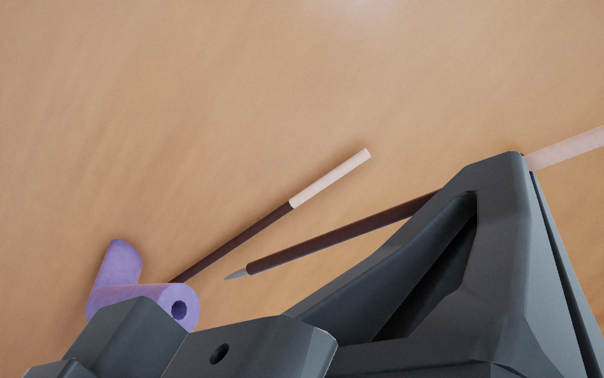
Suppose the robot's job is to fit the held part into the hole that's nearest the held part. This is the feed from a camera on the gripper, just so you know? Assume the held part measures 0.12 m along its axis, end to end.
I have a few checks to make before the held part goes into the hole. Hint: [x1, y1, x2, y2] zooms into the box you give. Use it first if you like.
[140, 190, 310, 360]
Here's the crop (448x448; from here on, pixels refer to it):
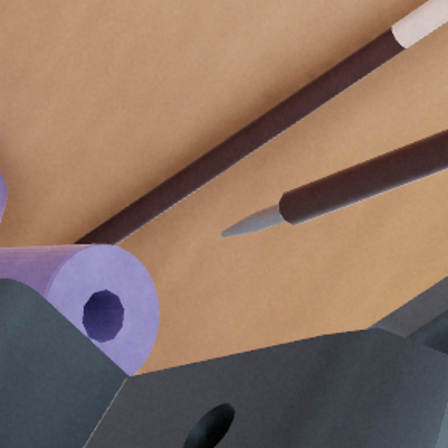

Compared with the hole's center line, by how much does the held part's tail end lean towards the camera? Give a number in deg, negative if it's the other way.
-3

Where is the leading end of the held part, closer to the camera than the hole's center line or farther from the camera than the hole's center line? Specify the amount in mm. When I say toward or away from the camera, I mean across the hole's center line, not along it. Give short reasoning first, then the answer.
Leading end at x=220, y=235, hole at x=103, y=316
Gap along the axis ≈ 17.6 mm
Pushed straight in, it lands at x=127, y=239
Its miss has a component of 23.3 px farther from the camera
Scale that way ≈ 6.69 px/mm
Offset = 23.3 / 6.69 = 3.5 mm
=> Farther, 3.5 mm

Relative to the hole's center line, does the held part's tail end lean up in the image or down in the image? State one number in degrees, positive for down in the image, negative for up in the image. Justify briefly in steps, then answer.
Leading end at x=220, y=235
30 mm back along its center line: x=409, y=163
If it were straight, that would be at x=407, y=227
The difference has a component of 64.5 px up in the image
At about 9.59 px/mm, that's 64.5 / 9.59 = 6.7 mm
Its tail end leans asin(6.7 / 30) = 13° that way, so its leading end points down in the image
=> -13
